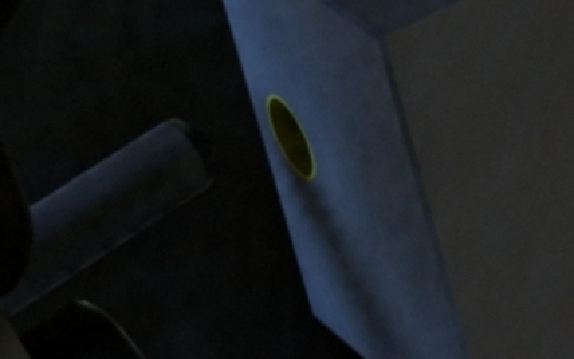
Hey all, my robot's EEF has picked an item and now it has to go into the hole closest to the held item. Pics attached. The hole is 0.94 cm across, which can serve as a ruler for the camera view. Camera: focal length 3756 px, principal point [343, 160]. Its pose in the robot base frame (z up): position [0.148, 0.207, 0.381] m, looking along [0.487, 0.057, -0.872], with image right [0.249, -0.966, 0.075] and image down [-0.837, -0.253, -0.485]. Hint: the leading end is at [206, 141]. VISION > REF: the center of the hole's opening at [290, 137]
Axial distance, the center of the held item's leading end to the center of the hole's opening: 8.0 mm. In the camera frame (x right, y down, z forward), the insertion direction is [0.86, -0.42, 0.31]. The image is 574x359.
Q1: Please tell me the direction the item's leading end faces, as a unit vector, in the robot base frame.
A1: [0.82, -0.56, -0.12]

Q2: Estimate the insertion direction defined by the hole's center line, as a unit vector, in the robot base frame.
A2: [0.71, -0.70, 0.00]

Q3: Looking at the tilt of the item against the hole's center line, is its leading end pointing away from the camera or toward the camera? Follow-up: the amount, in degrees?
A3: away, 10 deg

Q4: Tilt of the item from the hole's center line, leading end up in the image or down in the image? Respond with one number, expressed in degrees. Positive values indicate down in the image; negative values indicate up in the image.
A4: -7

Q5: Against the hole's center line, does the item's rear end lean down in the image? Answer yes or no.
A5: yes

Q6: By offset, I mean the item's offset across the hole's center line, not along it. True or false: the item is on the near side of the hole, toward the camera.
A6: False

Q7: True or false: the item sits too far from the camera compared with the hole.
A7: True

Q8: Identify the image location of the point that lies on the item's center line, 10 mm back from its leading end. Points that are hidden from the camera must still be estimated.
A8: [135, 187]

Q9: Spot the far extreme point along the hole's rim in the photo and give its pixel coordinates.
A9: [279, 142]

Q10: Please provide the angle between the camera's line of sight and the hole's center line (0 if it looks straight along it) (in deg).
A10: 73 deg

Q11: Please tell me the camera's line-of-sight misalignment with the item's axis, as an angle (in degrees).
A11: 64 deg

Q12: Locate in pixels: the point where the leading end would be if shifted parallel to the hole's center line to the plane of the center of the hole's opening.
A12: [270, 111]
